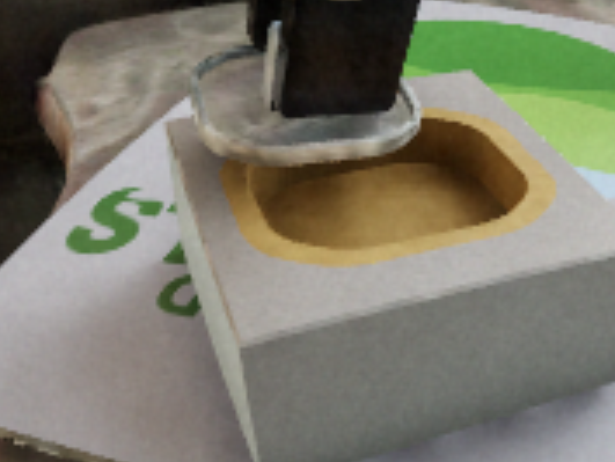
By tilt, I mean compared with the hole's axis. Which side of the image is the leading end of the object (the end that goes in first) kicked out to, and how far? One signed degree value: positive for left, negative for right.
8.4°
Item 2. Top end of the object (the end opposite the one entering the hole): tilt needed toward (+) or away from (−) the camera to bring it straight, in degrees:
-8.3°
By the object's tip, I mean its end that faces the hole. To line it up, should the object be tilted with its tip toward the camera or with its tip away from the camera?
Tilt it 8.3° with its tip toward the camera.
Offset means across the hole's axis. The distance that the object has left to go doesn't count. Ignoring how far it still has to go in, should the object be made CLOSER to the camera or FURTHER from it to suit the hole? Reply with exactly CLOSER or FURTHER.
CLOSER
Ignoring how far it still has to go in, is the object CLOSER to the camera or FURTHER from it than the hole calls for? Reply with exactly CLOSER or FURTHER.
FURTHER
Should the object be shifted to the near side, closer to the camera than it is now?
Yes
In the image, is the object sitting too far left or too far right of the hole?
Left
